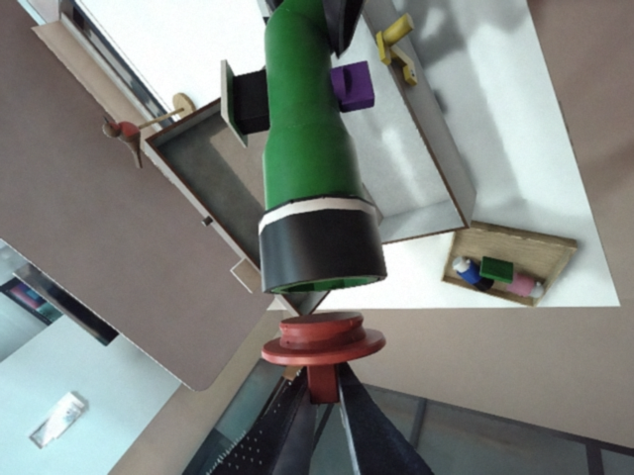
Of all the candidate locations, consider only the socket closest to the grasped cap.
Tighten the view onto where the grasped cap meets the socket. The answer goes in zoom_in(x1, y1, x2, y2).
zoom_in(190, 240, 390, 440)
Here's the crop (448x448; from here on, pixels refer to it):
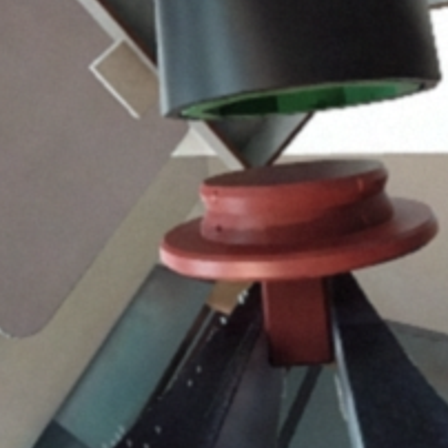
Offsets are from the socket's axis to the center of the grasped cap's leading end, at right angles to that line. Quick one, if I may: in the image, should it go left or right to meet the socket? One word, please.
right
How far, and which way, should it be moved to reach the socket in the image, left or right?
3.7 mm right
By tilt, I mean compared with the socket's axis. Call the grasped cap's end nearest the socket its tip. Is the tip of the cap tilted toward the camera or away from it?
toward
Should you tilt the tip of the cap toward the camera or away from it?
away
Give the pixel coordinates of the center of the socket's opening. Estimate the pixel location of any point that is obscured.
[302, 102]
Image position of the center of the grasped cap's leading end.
[293, 171]
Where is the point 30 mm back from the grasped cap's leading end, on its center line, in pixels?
[308, 320]
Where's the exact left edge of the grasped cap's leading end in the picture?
[197, 181]
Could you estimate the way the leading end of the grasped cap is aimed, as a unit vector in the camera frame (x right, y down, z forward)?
[-0.10, -0.98, 0.17]
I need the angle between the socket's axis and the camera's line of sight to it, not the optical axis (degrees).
84°
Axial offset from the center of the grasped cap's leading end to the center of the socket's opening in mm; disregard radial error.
14.4 mm
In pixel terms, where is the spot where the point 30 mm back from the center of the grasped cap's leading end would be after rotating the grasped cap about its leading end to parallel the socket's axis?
[310, 324]
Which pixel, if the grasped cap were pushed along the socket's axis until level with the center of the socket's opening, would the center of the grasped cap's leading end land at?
[285, 104]
